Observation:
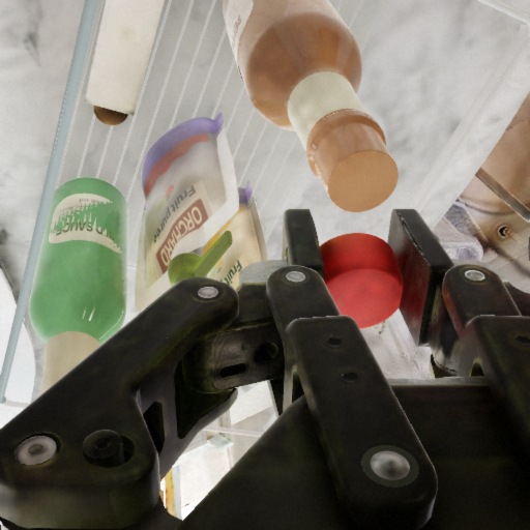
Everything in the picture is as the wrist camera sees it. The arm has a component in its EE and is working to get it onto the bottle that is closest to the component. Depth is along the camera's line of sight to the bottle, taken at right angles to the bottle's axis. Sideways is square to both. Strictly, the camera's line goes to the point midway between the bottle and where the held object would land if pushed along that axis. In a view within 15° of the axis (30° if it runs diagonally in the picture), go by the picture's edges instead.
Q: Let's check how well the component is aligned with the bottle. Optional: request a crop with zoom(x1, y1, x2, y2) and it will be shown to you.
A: zoom(180, 50, 460, 330)
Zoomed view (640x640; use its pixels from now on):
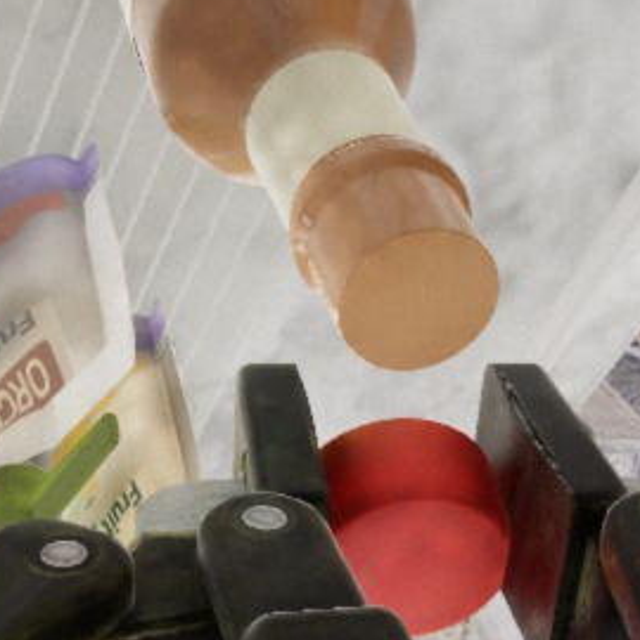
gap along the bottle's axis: 30.7 mm

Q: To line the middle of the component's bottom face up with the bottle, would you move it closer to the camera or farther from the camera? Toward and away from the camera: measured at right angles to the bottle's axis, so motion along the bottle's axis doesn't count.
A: closer

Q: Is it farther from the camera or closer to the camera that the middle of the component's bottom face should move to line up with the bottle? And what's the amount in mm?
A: 1.9 mm closer
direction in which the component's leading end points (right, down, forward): [-0.03, -0.69, 0.72]
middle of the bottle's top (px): (418, 302)

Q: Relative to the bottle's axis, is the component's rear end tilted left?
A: yes
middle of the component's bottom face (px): (390, 496)
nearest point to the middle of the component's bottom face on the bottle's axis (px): (488, 442)
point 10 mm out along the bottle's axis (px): (439, 344)

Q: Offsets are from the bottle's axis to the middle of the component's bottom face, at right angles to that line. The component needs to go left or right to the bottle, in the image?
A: Right

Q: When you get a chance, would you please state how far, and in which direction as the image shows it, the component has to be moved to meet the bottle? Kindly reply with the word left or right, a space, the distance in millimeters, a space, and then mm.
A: right 13.1 mm
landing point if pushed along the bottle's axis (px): (334, 353)
